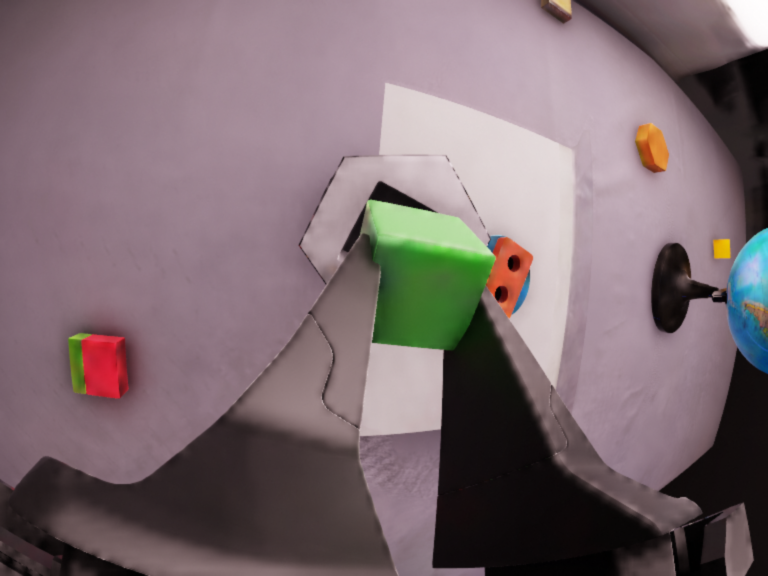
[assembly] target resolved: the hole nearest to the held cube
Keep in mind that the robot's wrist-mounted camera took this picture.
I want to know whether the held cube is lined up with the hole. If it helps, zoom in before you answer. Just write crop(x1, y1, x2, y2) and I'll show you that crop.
crop(280, 100, 500, 320)
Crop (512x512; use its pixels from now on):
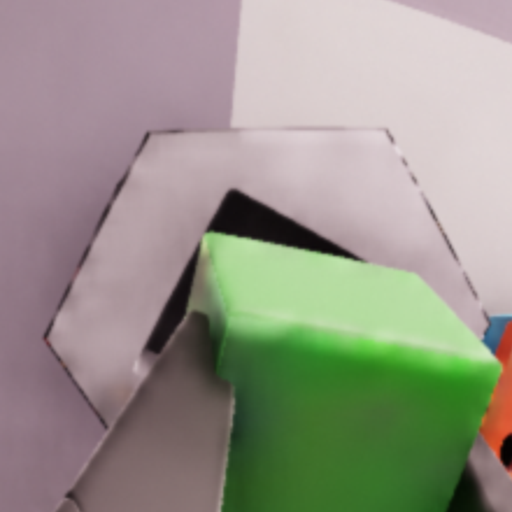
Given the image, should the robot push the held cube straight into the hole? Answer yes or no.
No. Tilt the held cube's back end 4° to the left and 10° toward the top of the picture, pivoting on its leading end. Twist it 16° clockwise, as seen from its back end. Then guide it straight in.
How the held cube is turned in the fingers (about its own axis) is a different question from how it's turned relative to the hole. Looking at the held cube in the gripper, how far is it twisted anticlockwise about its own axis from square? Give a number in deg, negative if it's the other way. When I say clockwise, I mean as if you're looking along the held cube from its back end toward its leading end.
13
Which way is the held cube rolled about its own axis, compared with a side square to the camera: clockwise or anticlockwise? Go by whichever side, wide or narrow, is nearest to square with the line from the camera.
Clockwise
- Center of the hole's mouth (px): (272,329)
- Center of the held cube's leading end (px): (287,353)
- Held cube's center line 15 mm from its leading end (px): (311,409)
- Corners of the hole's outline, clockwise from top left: (229,185), (413,289), (310,461), (130,371)
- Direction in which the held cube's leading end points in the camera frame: [-0.12, -0.49, 0.86]
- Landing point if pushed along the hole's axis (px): (276,327)
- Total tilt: 11°
